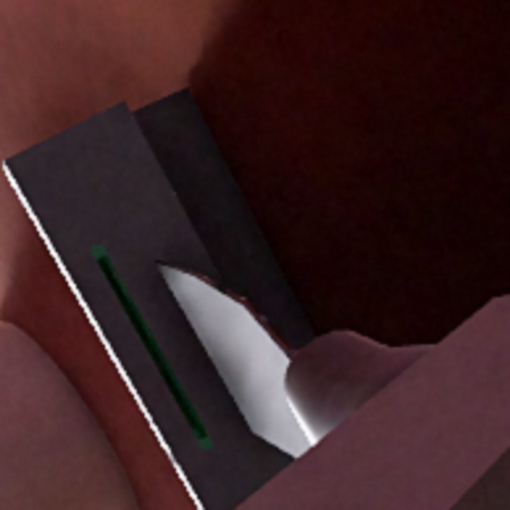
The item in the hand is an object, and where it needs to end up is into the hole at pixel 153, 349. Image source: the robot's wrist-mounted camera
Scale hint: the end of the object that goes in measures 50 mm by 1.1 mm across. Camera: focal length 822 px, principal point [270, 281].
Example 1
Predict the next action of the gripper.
Shift the object 13 mm left. Then guide it straight in.

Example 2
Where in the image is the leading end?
[207, 348]

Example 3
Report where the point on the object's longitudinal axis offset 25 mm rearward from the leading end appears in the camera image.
[231, 359]

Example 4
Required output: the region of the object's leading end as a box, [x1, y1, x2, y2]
[156, 259, 255, 432]

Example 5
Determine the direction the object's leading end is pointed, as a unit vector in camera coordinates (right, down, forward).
[-0.28, -0.02, 0.96]

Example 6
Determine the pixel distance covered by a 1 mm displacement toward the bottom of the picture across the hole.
4.1

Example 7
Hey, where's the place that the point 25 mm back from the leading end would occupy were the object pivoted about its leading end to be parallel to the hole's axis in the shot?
[231, 360]

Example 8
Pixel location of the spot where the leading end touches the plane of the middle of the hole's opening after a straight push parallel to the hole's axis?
[205, 347]

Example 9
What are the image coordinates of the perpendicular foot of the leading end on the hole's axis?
[154, 350]
